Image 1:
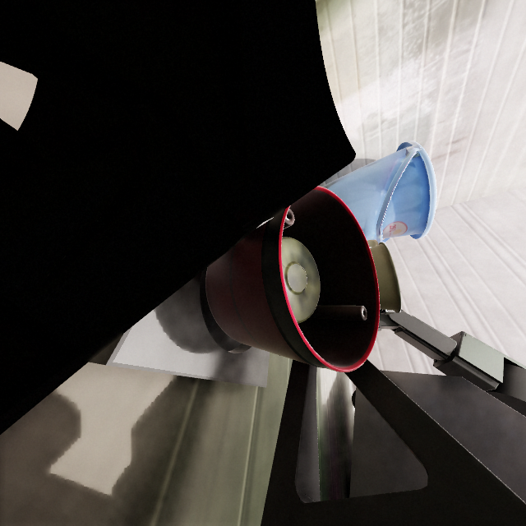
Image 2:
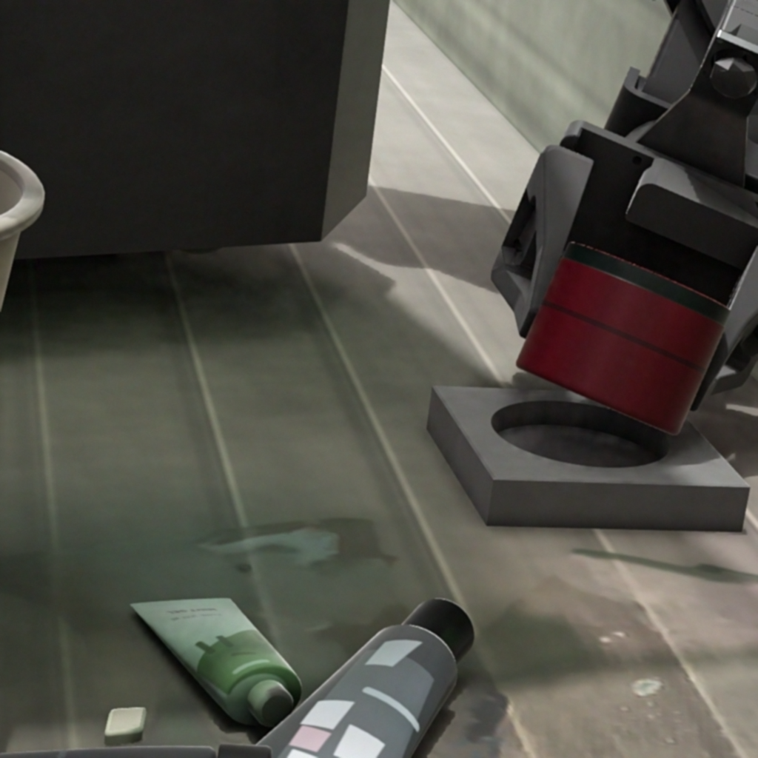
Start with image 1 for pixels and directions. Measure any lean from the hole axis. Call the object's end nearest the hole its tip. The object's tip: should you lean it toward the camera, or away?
toward

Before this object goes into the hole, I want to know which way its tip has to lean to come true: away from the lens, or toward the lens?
Toward the lens

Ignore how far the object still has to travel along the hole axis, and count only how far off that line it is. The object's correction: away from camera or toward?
Away from the camera.

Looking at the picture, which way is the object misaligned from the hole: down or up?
Up

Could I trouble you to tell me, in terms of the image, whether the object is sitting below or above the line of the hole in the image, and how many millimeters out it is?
Above, 4 mm
